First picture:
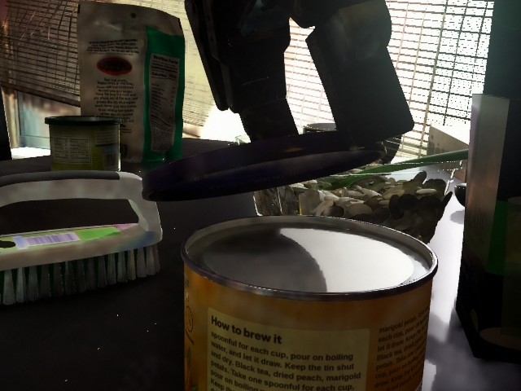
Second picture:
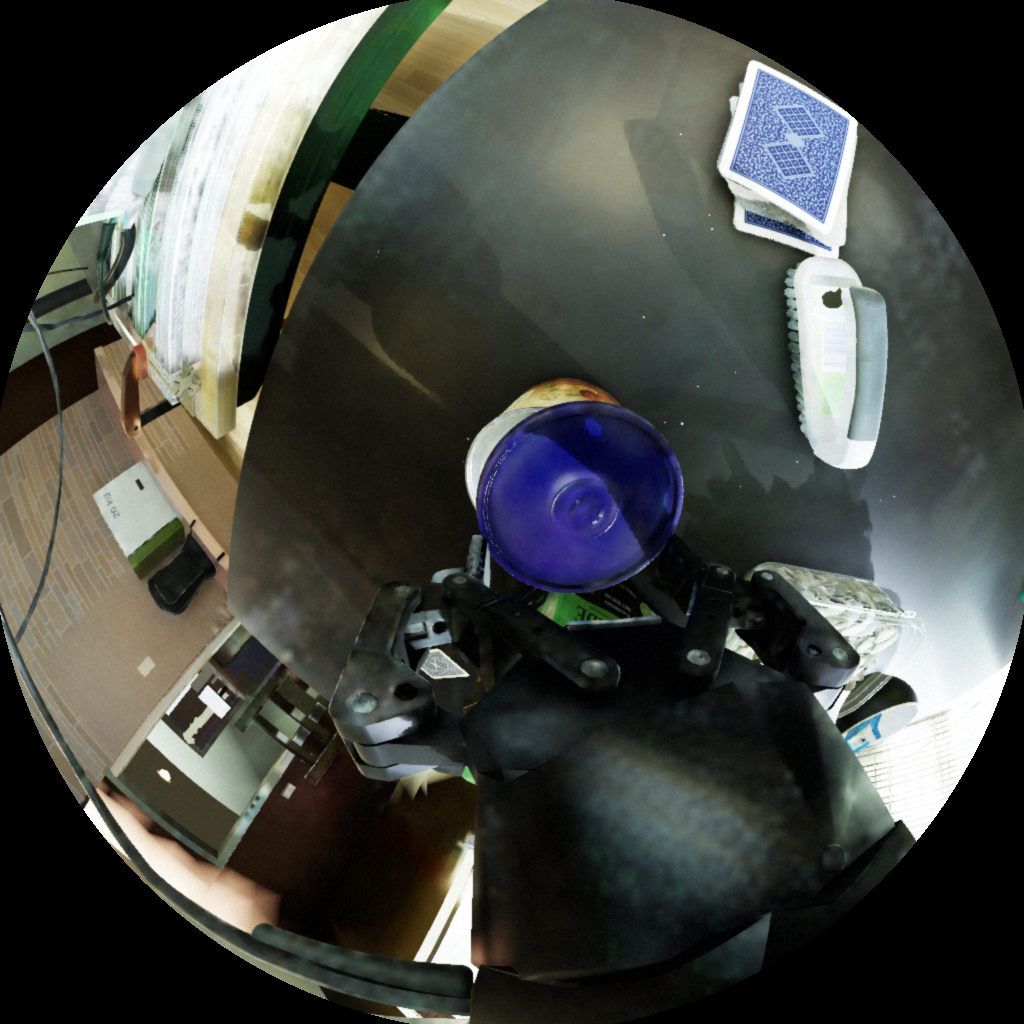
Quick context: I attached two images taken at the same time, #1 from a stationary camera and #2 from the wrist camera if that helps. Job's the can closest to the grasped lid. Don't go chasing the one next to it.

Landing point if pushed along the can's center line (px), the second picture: (588, 482)
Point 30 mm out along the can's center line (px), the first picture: (311, 158)
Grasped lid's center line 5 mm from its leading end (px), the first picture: (262, 165)
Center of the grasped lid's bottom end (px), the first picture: (264, 179)
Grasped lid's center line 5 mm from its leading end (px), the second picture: (584, 510)
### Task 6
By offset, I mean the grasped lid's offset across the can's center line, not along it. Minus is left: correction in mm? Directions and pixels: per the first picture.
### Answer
16.0 mm
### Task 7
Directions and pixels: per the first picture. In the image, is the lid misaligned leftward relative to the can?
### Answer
Yes
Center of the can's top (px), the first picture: (307, 244)
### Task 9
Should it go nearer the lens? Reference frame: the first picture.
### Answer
Yes
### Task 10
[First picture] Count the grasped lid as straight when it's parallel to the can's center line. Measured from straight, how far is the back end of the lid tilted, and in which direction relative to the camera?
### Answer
16°, away from the camera
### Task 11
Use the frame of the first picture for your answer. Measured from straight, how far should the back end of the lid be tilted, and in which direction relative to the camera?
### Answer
16°, toward the camera
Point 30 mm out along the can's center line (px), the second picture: (527, 527)
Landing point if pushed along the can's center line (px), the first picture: (263, 229)
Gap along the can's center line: 19.4 mm
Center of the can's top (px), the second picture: (544, 492)
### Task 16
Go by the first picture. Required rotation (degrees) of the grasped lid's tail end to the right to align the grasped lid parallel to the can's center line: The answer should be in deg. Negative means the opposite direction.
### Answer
13
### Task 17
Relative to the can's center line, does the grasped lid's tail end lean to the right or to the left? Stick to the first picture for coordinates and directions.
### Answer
Left
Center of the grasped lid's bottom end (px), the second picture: (582, 504)
